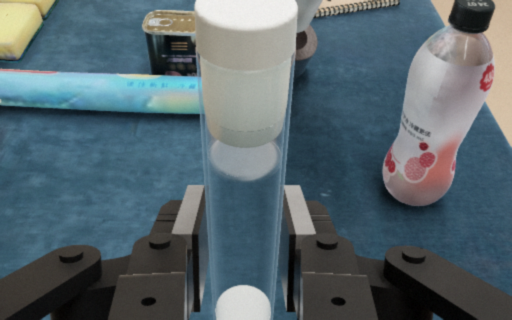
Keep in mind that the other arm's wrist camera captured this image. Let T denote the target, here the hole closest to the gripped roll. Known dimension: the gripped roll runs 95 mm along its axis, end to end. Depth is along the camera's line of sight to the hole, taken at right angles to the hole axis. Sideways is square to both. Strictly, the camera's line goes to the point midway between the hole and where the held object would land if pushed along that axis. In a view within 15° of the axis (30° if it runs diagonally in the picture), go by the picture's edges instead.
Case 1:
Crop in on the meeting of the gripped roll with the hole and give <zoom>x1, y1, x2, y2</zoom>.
<zoom>210, 0, 310, 100</zoom>
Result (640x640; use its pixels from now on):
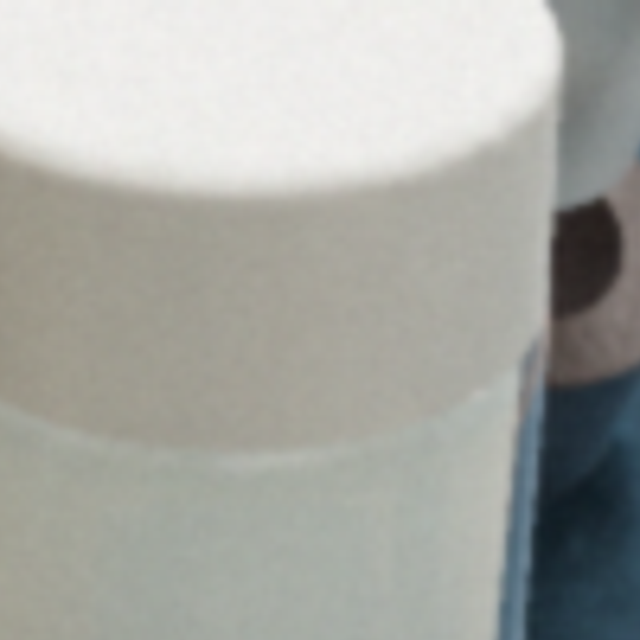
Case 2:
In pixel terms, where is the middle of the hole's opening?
(506, 225)
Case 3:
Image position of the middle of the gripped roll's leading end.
(523, 110)
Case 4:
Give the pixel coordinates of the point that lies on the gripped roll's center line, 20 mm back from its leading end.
(554, 47)
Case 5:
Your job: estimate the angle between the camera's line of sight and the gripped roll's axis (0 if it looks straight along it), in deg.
39
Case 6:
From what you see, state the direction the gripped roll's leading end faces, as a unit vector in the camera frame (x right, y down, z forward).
[-0.23, 0.33, 0.92]
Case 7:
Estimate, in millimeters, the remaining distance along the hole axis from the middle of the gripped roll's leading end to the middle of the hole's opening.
29.7 mm
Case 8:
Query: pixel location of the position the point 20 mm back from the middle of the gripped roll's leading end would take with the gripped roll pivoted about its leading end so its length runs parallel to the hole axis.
(558, 38)
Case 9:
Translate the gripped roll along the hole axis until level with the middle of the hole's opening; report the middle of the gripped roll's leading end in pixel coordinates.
(473, 211)
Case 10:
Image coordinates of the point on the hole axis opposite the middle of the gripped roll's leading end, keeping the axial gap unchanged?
(556, 126)
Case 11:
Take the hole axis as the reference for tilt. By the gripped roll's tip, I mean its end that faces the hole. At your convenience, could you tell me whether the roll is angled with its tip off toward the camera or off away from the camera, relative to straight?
Away
